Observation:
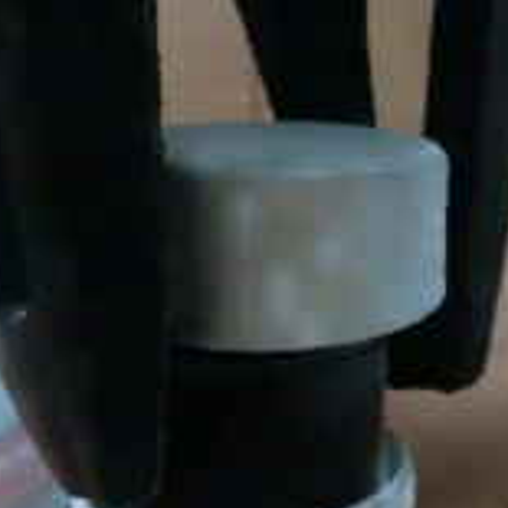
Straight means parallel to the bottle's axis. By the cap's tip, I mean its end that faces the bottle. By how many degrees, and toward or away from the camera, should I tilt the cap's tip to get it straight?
8 degrees, toward the camera.
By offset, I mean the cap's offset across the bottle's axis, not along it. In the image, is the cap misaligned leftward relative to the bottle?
No
